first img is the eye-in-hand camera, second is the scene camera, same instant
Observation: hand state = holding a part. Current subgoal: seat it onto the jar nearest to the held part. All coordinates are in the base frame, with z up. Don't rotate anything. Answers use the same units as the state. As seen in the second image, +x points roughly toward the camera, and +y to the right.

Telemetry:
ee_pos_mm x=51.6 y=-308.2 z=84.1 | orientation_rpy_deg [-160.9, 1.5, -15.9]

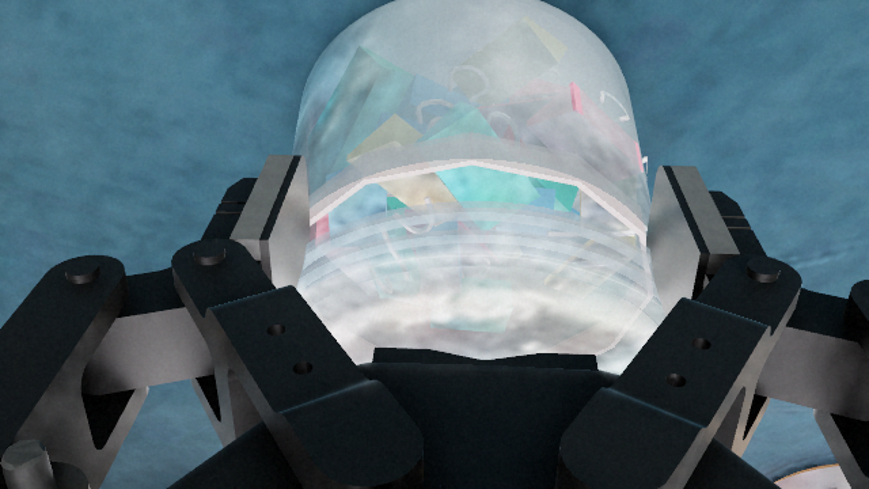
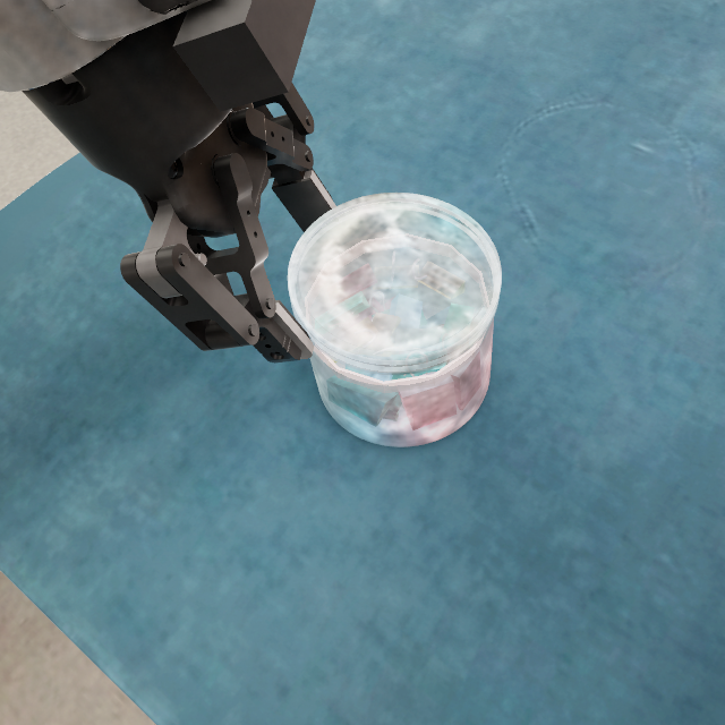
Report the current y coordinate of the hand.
-308.2

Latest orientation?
[-160.9, 1.5, -15.9]

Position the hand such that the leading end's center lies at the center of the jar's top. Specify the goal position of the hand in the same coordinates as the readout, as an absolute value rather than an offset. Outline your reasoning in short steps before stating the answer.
Now at x=51.6 y=-308.2 z=84.1
Move by x=1.5 y=0.0 z=-12.5
x: 51.6 + 1.5 = 53.1
y: -308.2 + 0.0 = -308.2
z: 84.1 - 12.5 = 71.6
Final answer: x=53.1 y=-308.2 z=71.6
